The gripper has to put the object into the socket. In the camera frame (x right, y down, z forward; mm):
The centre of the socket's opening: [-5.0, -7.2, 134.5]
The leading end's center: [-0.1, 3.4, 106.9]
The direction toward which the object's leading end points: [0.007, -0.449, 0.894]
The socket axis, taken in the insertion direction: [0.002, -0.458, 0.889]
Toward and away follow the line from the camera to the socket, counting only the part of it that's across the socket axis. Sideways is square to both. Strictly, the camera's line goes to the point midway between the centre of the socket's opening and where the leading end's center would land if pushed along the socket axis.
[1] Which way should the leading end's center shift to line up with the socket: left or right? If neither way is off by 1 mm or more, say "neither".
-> left

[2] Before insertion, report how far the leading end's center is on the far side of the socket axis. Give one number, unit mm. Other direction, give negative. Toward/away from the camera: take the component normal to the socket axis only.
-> -3

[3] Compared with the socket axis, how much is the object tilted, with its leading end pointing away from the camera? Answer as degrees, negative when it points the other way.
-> 0.6
